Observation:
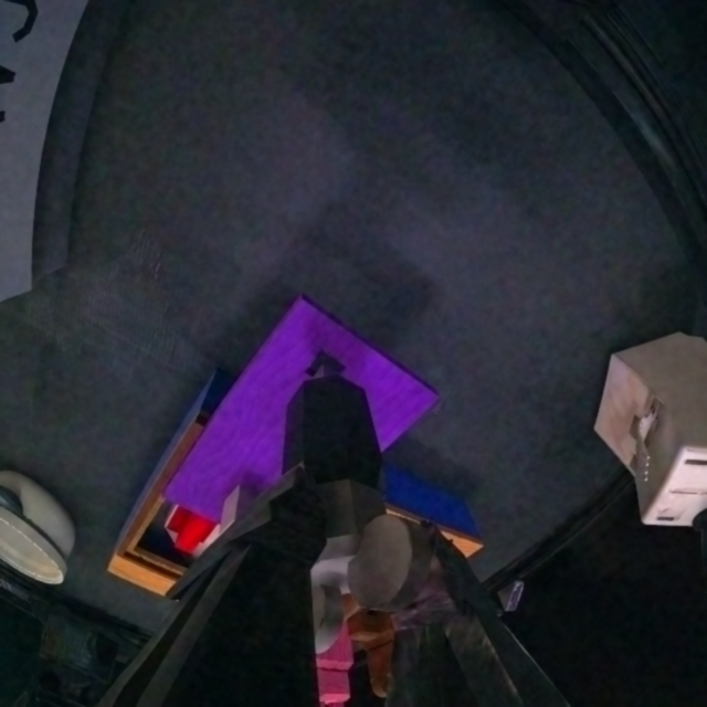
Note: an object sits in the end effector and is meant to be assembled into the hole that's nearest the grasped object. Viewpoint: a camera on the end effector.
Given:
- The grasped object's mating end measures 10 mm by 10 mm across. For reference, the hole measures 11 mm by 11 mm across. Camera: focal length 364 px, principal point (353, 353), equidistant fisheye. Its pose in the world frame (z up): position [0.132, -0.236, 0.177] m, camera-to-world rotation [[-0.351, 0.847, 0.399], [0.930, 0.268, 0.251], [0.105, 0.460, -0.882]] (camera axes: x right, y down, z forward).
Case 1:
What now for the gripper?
Roll the object 4.4 degrees clockwise, as seen from its rear end. Move the object 1.9 mm closer to the camera. Then push it straight in.
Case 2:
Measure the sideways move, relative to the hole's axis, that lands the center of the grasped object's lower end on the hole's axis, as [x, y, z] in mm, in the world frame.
[-1.7, -0.8, 0.0]
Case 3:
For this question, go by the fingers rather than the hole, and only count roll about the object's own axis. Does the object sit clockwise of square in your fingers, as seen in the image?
No
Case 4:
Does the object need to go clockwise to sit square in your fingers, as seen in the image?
Yes
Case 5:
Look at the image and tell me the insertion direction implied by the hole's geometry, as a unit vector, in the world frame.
[0.00, 0.00, -1.00]
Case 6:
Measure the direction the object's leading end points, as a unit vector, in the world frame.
[0.03, 0.01, -1.00]
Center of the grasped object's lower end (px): (326, 375)
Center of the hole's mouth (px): (325, 369)
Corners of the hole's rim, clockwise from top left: (322, 350), (346, 366), (328, 387), (304, 372)
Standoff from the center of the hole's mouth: 1.1 mm
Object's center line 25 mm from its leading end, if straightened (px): (329, 413)
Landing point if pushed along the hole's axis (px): (325, 373)
